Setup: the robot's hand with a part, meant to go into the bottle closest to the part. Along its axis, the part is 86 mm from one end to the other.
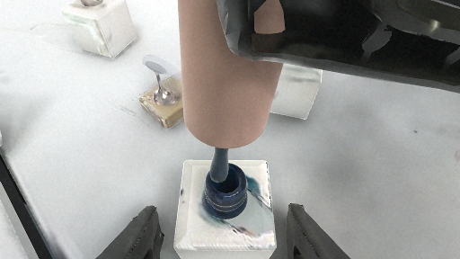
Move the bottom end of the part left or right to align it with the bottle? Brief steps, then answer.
Lower end at (218, 177), bottle at (226, 179)
Gap along the axis ≈ 2.0 mm
Pushed straight in, it lands at (218, 180)
Its miss has a component of 7.6 px left
Scale that way ≈ 3.66 px/mm
Offset = 7.6 / 3.66 = 2.1 mm
Final answer: right
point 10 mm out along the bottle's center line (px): (226, 160)
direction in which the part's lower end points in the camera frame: [-0.09, 0.62, 0.78]
